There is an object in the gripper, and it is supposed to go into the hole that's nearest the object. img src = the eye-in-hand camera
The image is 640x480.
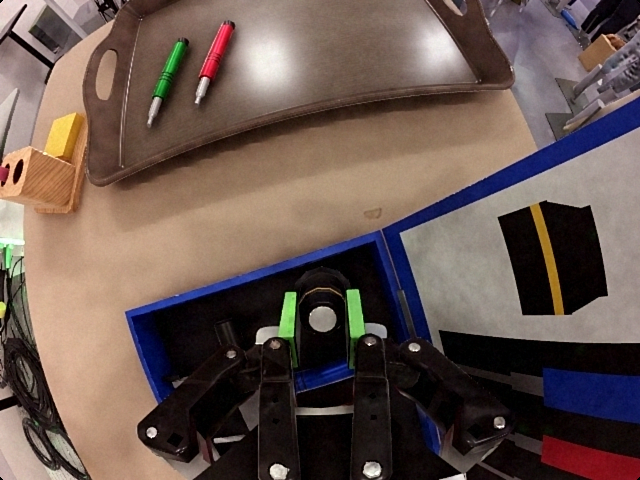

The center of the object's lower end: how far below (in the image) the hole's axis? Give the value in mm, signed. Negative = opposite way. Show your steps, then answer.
Leading end at (322, 304), hole at (322, 296)
Gap along the axis ≈ 3.7 mm
Pushed straight in, it lands at (322, 303)
Its miss has a component of 6.6 px toward the bottom of the picture
Scale that way ≈ 1.54 px/mm
Offset = 6.6 / 1.54 = 4.3 mm
Answer: 4.3
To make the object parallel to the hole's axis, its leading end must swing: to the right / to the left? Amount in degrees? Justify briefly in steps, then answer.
Leading end at (322, 304)
20 mm back along its center line: (322, 316)
If it were straight, that would be at (322, 309)
The difference has a component of 0.6 px to the right
At about 1.8 px/mm, that's 0.6 / 1.8 = 0.3 mm
Its back end leans asin(0.3 / 20) = 1° that way, so its leading end points to the left
Answer: Right, 1°
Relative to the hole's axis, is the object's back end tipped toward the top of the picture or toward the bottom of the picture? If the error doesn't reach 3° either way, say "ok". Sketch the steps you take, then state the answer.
Leading end at (322, 304)
20 mm back along its center line: (322, 316)
If it were straight, that would be at (322, 309)
The difference has a component of 7.2 px toward the bottom of the picture
At about 1.75 px/mm, that's 7.2 / 1.75 = 4.1 mm
Its back end leans asin(4.1 / 20) = 12° that way, so its leading end points toward the top of the picture
Answer: Down
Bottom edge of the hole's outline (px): (322, 321)
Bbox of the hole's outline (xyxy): [298, 272, 347, 320]
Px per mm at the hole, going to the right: 1.6
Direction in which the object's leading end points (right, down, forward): [0.01, -0.11, 0.99]
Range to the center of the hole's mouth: 17.7 cm
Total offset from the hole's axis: 4.3 mm
